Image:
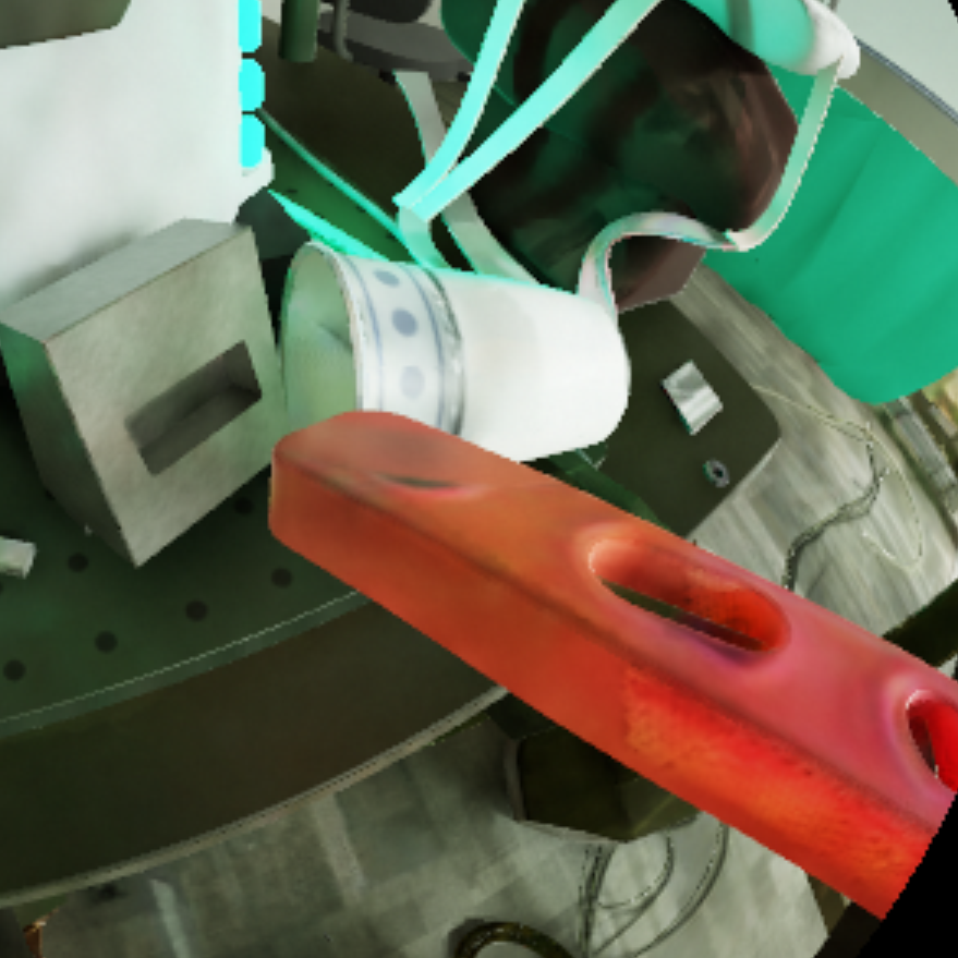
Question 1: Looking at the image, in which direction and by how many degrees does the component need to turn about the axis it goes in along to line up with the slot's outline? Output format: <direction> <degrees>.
counterclockwise 19
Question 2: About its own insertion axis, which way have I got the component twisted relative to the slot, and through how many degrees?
Clockwise, through 19 degrees.
